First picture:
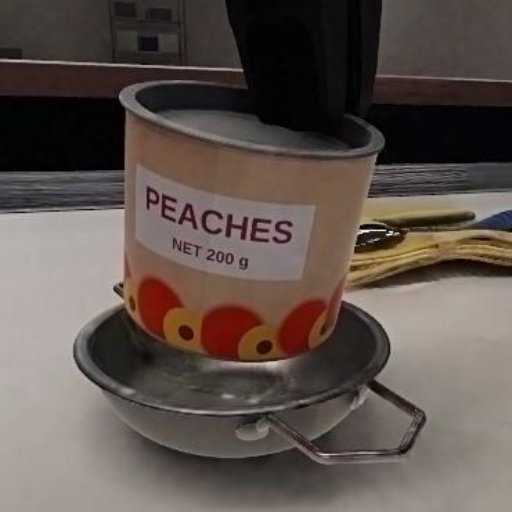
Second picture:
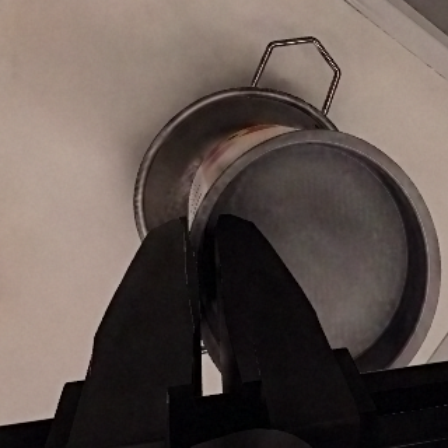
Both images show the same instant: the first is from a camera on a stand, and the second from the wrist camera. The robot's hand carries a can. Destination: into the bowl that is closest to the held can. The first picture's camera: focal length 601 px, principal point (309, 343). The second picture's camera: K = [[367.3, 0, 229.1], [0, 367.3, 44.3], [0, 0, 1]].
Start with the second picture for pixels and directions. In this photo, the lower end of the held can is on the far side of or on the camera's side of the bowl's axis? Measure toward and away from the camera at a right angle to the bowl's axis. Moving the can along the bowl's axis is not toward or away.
Camera's side
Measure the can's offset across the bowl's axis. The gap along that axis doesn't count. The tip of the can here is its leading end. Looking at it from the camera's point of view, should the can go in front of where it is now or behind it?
behind
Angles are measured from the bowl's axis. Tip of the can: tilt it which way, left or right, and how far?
6° to the right
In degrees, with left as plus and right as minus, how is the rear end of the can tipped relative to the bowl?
-6°
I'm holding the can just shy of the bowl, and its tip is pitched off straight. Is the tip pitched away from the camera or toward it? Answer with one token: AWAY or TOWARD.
AWAY
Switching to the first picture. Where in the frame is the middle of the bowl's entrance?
(236, 332)
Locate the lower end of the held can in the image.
(233, 301)
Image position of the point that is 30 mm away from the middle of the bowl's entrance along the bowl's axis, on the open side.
(235, 241)
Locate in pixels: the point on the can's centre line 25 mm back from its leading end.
(243, 224)
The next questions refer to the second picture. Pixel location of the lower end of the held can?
(268, 205)
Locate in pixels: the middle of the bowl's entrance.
(249, 199)
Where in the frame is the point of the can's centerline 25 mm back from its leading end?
(285, 225)
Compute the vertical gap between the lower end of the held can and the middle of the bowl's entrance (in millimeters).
13.3
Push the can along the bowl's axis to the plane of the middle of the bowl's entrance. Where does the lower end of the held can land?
(262, 191)
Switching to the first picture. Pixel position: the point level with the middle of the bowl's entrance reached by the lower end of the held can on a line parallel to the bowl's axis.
(234, 341)
